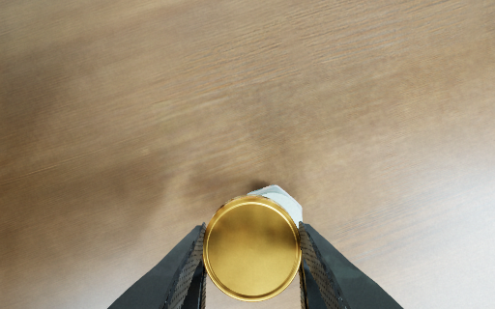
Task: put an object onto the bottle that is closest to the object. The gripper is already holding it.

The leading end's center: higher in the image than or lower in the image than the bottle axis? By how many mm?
2.0 mm lower
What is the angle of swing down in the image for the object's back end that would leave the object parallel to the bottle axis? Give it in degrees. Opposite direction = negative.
0
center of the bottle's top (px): (273,222)
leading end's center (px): (251,241)
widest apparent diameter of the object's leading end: 96 px
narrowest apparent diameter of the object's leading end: 92 px
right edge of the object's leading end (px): (298,241)
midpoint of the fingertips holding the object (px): (252,236)
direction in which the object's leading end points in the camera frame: [0.01, 0.12, 0.99]
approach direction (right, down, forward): [0.02, 0.13, 0.99]
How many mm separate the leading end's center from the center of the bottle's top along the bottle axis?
Unclear from nearly end-on: probably 29 to 44 mm. A side view would settle it.
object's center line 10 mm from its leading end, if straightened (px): (251,247)
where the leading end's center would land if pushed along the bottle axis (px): (252,225)
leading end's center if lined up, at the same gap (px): (280,236)
